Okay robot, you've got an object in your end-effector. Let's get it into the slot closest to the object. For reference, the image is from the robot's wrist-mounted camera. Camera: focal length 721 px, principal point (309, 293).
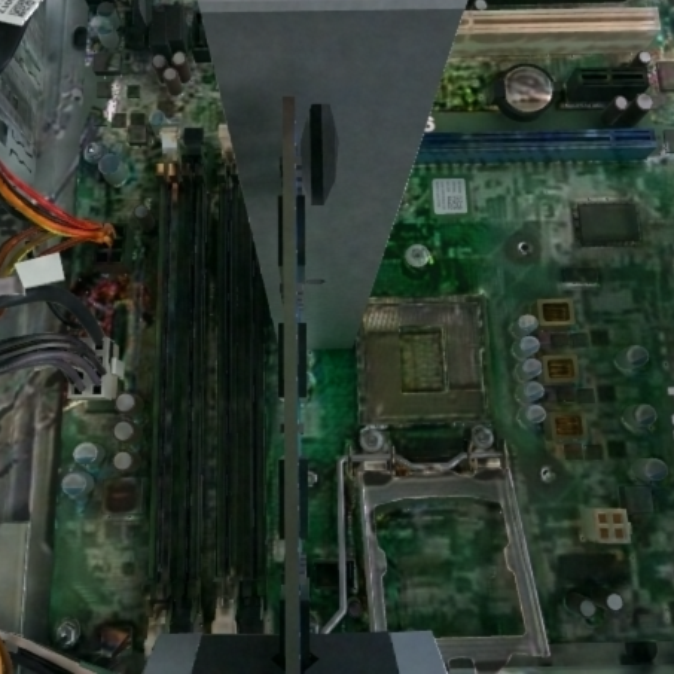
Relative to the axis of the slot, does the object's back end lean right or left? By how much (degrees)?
0°

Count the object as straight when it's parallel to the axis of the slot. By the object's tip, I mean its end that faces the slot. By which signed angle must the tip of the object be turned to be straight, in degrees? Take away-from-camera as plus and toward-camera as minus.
+4°

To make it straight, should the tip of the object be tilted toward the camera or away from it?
The tip should be tilted 4° away from the camera.

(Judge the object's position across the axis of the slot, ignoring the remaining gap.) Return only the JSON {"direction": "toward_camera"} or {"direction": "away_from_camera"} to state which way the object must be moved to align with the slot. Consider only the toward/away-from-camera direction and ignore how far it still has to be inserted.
{"direction": "away_from_camera"}

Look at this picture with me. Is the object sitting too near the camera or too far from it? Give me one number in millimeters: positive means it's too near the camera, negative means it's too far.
+6.4 mm

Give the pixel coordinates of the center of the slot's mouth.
(318, 162)

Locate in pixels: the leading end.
(291, 149)

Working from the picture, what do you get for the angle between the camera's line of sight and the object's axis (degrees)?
68

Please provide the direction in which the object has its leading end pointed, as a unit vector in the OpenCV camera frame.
[-0.01, -0.98, 0.18]
